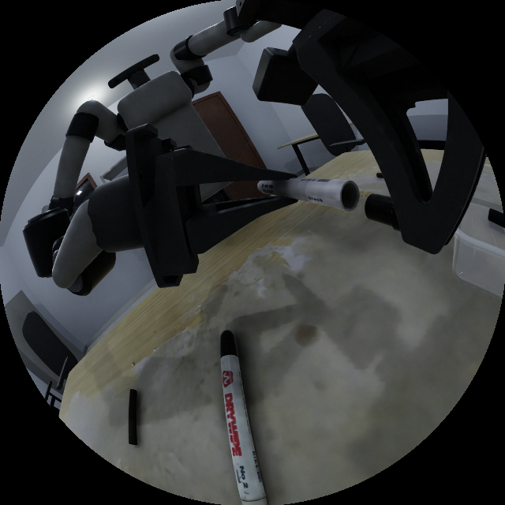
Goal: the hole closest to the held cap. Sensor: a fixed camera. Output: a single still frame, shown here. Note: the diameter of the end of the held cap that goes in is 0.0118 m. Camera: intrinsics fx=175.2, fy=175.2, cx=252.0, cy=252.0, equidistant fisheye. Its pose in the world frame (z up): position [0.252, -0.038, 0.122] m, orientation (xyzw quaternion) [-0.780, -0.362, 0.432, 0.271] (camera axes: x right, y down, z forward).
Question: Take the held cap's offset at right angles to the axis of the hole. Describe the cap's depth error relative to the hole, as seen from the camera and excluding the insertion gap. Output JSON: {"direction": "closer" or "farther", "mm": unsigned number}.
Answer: {"direction": "farther", "mm": 6}
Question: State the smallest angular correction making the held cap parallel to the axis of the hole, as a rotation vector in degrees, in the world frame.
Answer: [0, 2, 0]
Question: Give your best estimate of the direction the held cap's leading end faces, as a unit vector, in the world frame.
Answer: [-1.00, 0.06, -0.03]
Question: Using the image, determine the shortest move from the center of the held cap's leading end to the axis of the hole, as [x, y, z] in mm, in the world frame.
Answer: [-0.2, -3.4, 5.4]
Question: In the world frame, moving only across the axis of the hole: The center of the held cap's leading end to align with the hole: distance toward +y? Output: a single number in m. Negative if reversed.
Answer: -0.003
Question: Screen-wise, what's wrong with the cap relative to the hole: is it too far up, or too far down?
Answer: It's too far down on the screen.
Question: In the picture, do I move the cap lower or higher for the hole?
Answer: Move it higher in the picture.
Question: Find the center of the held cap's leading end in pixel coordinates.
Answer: x=371, y=206
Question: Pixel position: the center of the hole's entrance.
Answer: x=350, y=196
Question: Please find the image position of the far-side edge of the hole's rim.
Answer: x=358, y=197
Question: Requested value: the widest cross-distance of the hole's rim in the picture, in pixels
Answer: 27 px
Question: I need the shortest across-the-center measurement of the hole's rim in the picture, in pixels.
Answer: 17 px
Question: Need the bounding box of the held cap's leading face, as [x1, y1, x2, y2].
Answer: [364, 193, 378, 219]
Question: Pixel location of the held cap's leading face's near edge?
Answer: x=364, y=205
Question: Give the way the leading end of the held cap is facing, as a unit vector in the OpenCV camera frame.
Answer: [-0.30, -0.34, 0.89]
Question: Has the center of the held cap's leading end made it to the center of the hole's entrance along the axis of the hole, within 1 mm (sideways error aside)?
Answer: no
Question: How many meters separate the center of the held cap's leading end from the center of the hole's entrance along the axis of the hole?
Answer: 0.009 m
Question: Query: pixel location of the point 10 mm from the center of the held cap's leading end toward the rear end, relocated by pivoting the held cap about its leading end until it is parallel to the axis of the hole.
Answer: x=390, y=211
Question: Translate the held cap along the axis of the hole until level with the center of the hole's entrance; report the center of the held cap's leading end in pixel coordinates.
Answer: x=357, y=203
